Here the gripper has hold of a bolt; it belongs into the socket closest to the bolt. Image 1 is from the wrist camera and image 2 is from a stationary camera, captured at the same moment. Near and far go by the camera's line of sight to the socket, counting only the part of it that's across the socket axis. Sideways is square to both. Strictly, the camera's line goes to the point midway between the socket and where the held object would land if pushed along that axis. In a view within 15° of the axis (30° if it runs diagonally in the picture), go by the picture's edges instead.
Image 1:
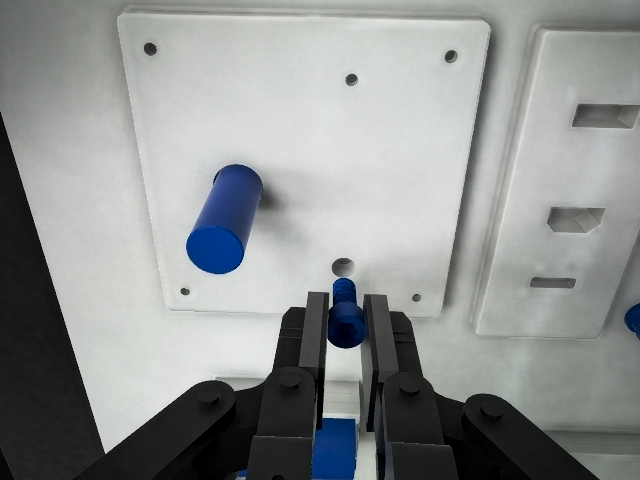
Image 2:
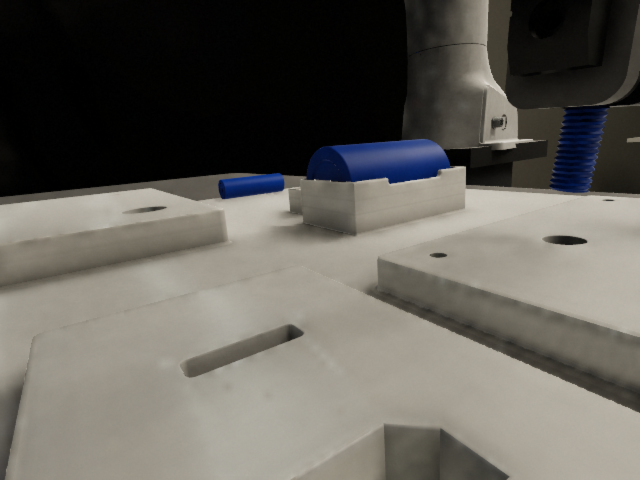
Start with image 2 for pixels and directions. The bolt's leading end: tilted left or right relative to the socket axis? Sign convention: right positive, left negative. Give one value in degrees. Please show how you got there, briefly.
Leading end at (568, 189)
10 mm back along its center line: (578, 144)
If it were straight, that would be at (572, 144)
The difference has a component of 5.7 px right
At about 5.44 px/mm, that's 5.7 / 5.44 = 1.0 mm
Its rear end leans asin(1.0 / 10) = 6° that way, so its leading end points left
Final answer: -6
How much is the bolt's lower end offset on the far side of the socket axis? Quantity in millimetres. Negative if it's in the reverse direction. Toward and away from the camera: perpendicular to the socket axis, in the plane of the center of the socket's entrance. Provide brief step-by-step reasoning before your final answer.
Image 2: leading end at (568, 189), socket at (563, 239)
Image 1: leading end at (344, 286), socket at (343, 268)
Let g be the gap along the axis, d the offset away from image 2's camera, and s the offset to the right in image 2
s ≈ 0.0 mm
In image 2 it looks 11.6 mm out along the axis: 0.97 g + 0.24 d = 11.6
In image 1 it looks -0.1 mm across the axis (right is positive): -0.94 d - 0.34 s = -0.1
Solving: g = 11.9 mm, d = 0.1 mm
Final answer: 0.1
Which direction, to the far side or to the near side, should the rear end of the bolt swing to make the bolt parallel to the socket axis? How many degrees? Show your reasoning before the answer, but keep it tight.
If it were straight, the bolt would be seen about 82° from end-on
It's seen about 80° from end-on
Its rear end leans 82 - 80 = 2° to the near side, so its leading end points to the far side
Final answer: 2° to the far side
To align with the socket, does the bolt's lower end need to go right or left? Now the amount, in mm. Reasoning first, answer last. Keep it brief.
Leading end at (568, 189), socket at (563, 239)
Gap along the axis ≈ 12.0 mm
Pushed straight in, it lands at (564, 239)
Its miss has a component of 0.2 px right
Scale that way ≈ 5.01 px/mm
Offset = 0.2 / 5.01 = 0.0 mm
Final answer: 0.0 mm
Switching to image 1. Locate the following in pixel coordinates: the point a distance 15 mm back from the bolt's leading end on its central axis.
(345, 309)
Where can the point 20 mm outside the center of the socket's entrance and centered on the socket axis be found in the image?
(344, 300)
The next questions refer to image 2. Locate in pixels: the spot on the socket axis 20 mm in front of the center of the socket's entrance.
(571, 153)
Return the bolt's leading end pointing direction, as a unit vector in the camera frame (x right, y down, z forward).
[0.01, 0.94, 0.34]
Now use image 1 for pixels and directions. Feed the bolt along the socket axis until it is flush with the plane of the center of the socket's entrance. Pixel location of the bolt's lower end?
(343, 268)
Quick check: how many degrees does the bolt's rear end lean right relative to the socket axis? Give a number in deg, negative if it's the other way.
1
